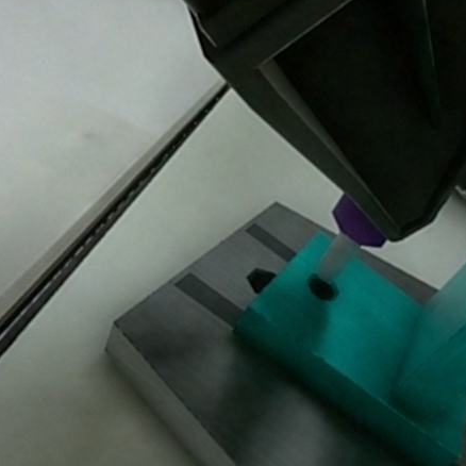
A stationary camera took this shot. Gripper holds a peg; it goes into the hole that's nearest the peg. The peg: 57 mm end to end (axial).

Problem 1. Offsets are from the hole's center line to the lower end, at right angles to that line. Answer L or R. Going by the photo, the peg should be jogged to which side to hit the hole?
R
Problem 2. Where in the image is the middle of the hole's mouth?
(323, 286)
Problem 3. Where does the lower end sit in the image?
(324, 276)
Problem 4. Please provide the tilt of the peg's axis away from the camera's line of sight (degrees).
51.1 degrees
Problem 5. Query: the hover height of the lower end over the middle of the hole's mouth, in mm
3.9 mm
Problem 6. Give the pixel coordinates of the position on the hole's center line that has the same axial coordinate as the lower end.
(328, 279)
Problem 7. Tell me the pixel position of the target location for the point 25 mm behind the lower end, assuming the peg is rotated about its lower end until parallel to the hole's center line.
(362, 223)
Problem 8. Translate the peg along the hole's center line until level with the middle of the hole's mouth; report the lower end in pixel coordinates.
(318, 283)
